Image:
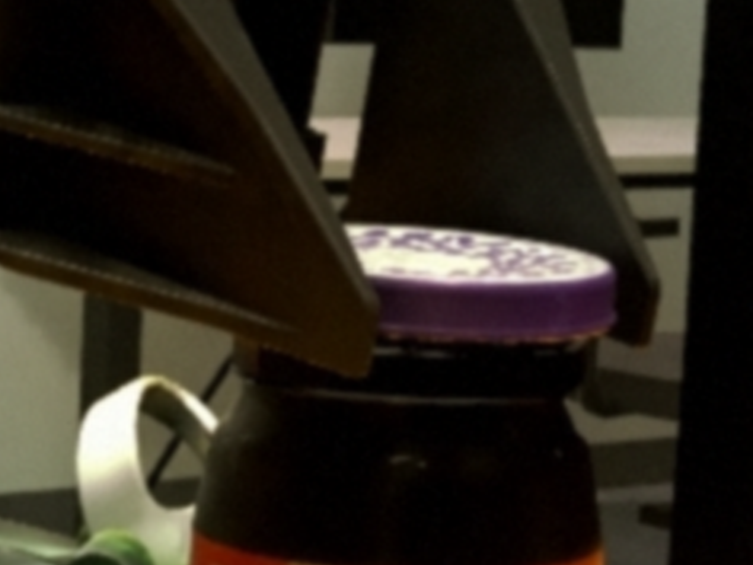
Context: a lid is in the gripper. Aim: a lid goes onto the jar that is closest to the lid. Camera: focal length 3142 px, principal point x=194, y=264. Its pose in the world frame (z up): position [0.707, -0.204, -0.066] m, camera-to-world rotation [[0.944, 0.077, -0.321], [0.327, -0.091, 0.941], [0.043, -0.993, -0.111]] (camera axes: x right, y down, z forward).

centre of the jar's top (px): x=410, y=332
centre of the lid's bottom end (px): x=415, y=307
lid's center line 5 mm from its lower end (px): x=417, y=277
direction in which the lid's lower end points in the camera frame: [-0.06, 0.99, 0.14]
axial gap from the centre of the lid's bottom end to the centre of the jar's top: 0.6 cm
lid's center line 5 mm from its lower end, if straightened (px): x=416, y=277
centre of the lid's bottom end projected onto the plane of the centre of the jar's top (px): x=413, y=343
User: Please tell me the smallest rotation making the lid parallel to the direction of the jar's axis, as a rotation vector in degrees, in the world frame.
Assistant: [-1, -2, 0]
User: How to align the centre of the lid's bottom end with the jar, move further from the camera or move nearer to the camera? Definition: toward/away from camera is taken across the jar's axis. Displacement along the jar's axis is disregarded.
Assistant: further
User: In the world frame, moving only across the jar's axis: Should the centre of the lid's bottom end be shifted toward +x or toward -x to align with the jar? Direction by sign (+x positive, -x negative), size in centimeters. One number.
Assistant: -0.4
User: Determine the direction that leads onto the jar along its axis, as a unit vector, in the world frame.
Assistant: [0.00, 0.00, -1.00]
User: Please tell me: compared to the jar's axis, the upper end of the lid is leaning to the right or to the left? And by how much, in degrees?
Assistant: right, 1 degree
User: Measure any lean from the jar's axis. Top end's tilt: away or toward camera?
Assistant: toward
